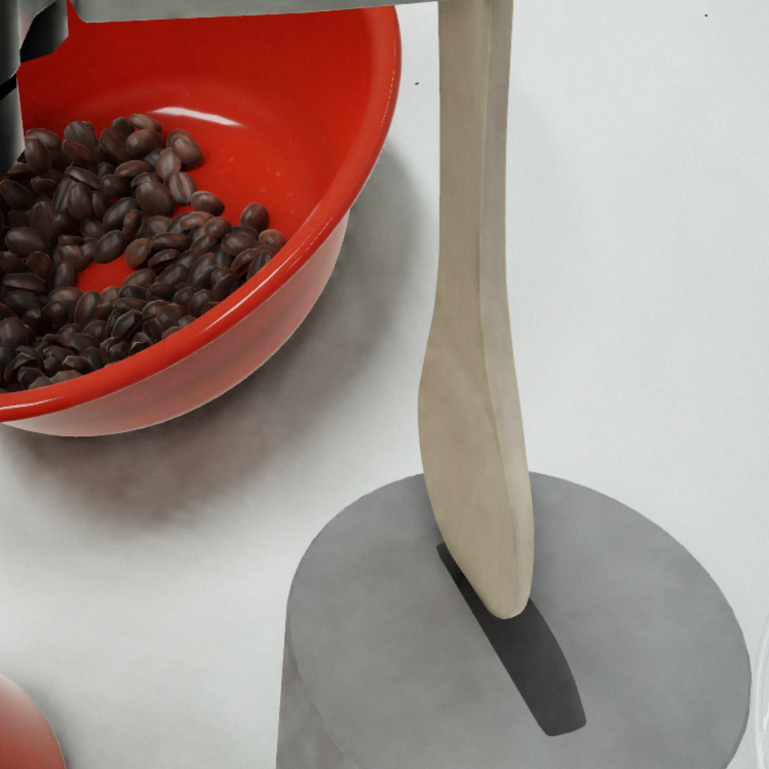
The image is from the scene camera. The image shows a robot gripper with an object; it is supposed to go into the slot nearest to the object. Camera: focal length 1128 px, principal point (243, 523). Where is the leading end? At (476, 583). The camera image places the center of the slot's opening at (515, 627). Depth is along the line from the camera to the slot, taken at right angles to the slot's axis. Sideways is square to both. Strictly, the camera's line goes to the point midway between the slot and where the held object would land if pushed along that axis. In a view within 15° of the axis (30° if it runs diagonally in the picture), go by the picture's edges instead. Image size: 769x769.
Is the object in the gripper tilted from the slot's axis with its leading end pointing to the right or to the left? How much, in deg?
right, 10°

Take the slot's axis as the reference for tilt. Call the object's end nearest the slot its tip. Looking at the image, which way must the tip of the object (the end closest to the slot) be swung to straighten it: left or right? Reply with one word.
left

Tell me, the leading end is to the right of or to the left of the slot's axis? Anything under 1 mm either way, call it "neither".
left

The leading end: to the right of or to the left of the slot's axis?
left

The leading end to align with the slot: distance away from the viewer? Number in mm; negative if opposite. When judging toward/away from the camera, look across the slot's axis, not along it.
-5

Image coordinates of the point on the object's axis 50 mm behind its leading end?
(474, 291)

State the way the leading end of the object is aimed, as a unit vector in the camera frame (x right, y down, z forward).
[0.15, 0.70, 0.70]

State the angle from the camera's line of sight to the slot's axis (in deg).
39°

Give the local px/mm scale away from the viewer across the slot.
5.5

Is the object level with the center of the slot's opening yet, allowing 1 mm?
yes

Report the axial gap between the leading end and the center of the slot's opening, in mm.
1 mm

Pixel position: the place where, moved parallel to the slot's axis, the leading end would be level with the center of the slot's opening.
(475, 586)
